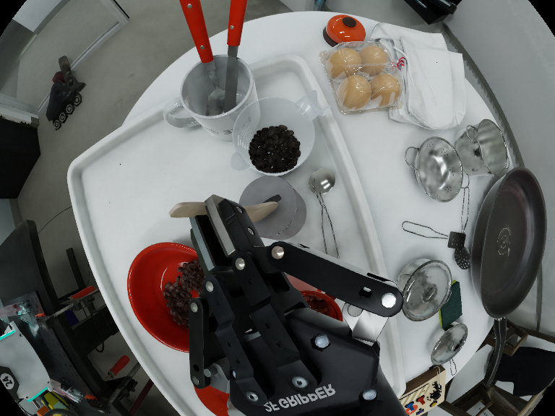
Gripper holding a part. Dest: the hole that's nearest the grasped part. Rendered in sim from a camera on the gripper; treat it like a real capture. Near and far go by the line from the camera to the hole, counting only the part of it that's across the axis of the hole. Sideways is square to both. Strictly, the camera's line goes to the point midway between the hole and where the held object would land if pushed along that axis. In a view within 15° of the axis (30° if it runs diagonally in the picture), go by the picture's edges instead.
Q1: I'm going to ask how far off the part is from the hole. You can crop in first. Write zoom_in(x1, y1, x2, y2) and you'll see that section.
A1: zoom_in(210, 150, 310, 250)
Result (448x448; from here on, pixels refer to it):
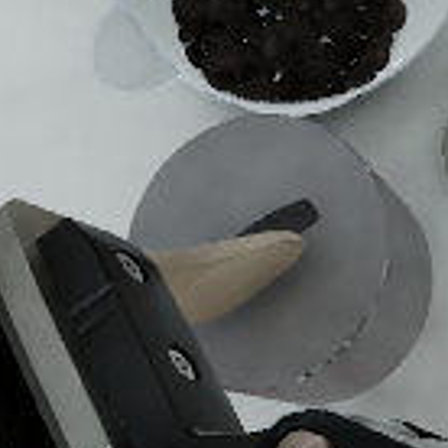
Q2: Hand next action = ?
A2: Swing the part's back end 8.9 deg toward the top of the picture and 4.4 deg further from the camera, pivoting on its leading end. Move the part 3.9 mm toward the top of the picture and 7.7 mm further from the camera. Then guide it straight in.
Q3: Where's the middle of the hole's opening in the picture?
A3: x=249, y=248
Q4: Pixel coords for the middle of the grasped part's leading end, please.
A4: x=267, y=278
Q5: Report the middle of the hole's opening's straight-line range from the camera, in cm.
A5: 22.7 cm
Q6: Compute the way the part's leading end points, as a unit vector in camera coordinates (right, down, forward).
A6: [0.34, 0.03, 0.94]
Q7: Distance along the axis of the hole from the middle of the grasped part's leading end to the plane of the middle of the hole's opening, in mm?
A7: 0.8 mm
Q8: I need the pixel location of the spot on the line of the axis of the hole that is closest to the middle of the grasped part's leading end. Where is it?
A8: x=248, y=248
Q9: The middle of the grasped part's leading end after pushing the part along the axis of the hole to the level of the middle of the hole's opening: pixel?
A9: x=269, y=278
